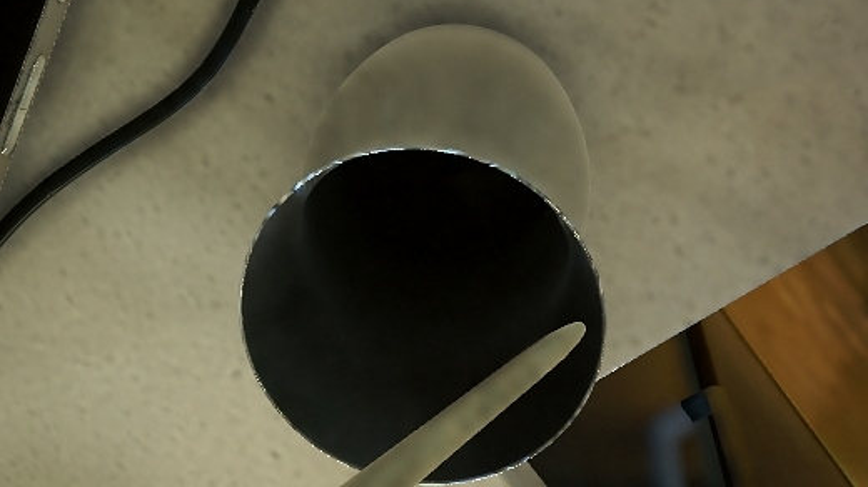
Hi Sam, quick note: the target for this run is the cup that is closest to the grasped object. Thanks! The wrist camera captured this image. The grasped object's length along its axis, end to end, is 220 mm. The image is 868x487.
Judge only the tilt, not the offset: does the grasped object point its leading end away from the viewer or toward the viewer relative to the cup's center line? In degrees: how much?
Away, 7°
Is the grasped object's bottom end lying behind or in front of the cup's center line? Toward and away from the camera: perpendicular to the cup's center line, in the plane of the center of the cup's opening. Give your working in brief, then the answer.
Leading end at (580, 327), cup at (416, 321)
Gap along the axis ≈ 21.7 mm
Pushed straight in, it lands at (575, 286)
Its miss has a component of 48.3 px toward the viewer
Scale that way ≈ 4.26 px/mm
Offset = 48.3 / 4.26 = 11.3 mm
So: In front
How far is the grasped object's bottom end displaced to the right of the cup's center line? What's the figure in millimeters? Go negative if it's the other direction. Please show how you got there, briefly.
Leading end at (580, 327), cup at (416, 321)
Gap along the axis ≈ 21.7 mm
Pushed straight in, it lands at (575, 286)
Its miss has a component of 157.5 px to the right
Scale that way ≈ 4.7 px/mm
Offset = 157.5 / 4.7 = 33.5 mm
So: +33.5
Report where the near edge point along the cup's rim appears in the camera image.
(423, 149)
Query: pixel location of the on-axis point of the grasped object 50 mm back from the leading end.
(486, 398)
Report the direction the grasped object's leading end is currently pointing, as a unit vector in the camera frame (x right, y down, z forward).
[0.54, -0.10, 0.83]
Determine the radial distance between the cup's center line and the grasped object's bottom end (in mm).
35.4 mm
